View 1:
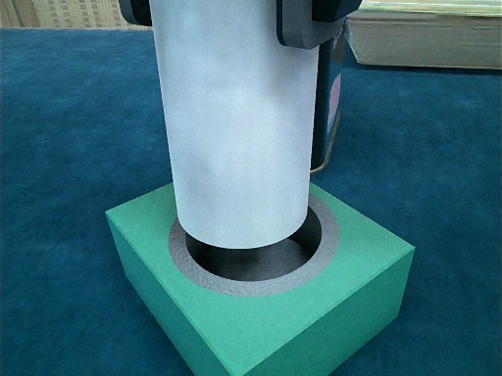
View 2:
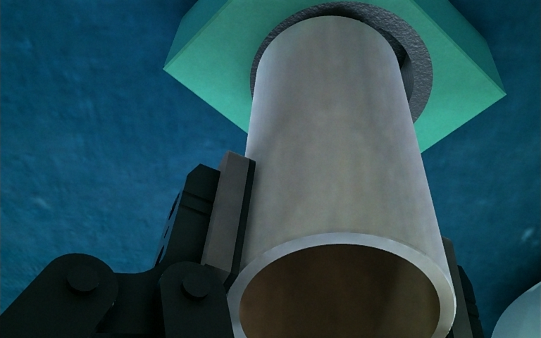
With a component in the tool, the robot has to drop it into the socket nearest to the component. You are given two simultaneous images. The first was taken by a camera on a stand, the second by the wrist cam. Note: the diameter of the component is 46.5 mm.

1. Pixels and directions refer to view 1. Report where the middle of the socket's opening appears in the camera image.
(253, 229)
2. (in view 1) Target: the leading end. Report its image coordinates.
(242, 206)
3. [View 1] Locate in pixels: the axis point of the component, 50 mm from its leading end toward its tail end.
(238, 68)
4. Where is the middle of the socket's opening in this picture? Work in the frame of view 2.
(340, 85)
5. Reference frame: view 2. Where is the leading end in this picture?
(327, 83)
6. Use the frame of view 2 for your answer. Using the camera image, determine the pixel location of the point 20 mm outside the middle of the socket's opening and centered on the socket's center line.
(340, 120)
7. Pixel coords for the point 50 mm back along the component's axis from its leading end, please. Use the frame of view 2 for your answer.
(331, 177)
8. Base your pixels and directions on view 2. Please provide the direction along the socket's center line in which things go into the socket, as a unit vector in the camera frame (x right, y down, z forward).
[0.07, -0.65, 0.76]
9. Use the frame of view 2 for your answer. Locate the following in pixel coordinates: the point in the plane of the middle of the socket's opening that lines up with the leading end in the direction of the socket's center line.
(327, 73)
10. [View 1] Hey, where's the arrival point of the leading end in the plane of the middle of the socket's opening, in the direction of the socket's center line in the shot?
(243, 220)
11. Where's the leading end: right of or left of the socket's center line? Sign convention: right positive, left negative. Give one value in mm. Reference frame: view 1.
-3.3
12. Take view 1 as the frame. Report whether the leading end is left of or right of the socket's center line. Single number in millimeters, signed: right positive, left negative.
-3.3
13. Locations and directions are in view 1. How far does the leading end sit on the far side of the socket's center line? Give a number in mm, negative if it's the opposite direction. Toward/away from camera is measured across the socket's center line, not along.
5.6
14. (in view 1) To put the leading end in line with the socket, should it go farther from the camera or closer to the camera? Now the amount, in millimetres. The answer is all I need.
closer, 5.6 mm
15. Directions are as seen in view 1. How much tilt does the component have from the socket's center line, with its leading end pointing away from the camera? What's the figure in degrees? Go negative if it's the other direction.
-3
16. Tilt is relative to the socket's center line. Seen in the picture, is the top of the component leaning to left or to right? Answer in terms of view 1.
right
